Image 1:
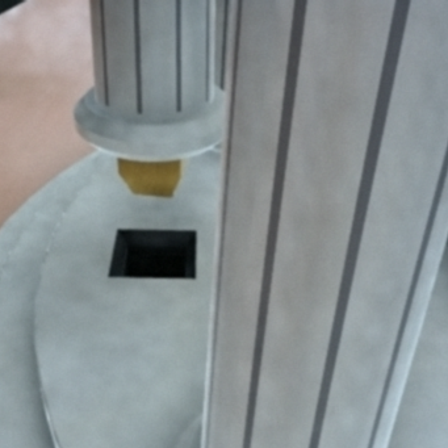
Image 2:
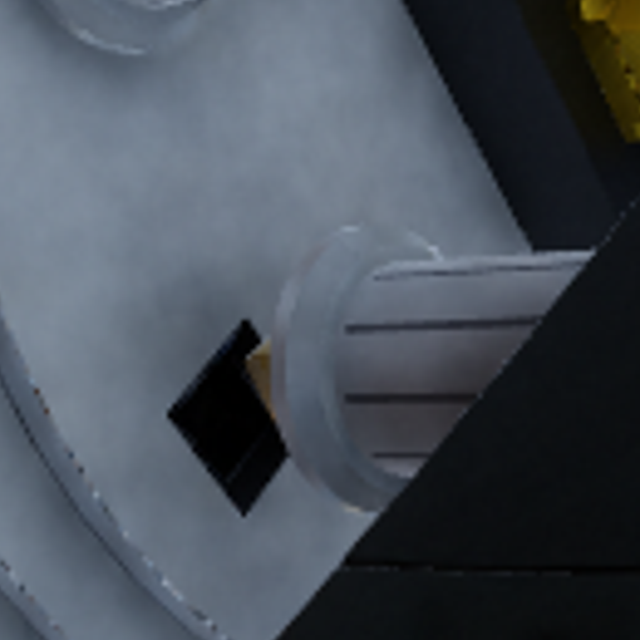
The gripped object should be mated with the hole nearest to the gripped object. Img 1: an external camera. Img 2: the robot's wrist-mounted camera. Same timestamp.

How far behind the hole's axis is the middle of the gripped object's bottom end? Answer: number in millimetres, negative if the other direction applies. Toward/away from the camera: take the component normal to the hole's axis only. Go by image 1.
6

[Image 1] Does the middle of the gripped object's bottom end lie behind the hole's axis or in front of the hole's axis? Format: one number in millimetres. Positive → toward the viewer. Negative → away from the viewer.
-6
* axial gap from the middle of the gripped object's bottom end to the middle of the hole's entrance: 10 mm
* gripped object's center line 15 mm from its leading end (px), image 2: [390, 369]

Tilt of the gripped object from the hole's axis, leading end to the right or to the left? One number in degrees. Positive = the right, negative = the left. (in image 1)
0
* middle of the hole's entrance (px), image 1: [154, 252]
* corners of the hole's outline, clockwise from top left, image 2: [246, 322], [311, 418], [244, 512], [171, 414]
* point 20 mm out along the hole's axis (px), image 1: [151, 152]
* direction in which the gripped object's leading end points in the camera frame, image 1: [0.01, 0.79, 0.61]
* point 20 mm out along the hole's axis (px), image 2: [384, 421]

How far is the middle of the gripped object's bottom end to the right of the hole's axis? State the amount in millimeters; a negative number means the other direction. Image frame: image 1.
1

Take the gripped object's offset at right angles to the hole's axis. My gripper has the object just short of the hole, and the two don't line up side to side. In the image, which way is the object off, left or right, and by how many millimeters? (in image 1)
Right, 1 mm

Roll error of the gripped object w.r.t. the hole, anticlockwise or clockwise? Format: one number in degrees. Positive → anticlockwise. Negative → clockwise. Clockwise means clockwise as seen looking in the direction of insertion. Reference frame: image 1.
-9

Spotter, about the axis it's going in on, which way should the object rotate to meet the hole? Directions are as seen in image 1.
Counterclockwise
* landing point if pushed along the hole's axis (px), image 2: [213, 370]
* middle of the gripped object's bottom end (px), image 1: [156, 187]
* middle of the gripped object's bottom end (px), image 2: [278, 371]
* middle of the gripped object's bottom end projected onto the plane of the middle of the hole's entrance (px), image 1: [157, 232]
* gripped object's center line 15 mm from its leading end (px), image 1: [154, 107]

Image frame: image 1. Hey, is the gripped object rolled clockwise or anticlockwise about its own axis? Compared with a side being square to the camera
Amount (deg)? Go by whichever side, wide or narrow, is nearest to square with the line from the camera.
13 degrees clockwise
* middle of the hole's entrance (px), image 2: [244, 417]

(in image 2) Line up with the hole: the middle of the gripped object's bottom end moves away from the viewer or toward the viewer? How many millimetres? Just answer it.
4 mm away

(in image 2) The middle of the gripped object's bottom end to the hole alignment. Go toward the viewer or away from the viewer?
away
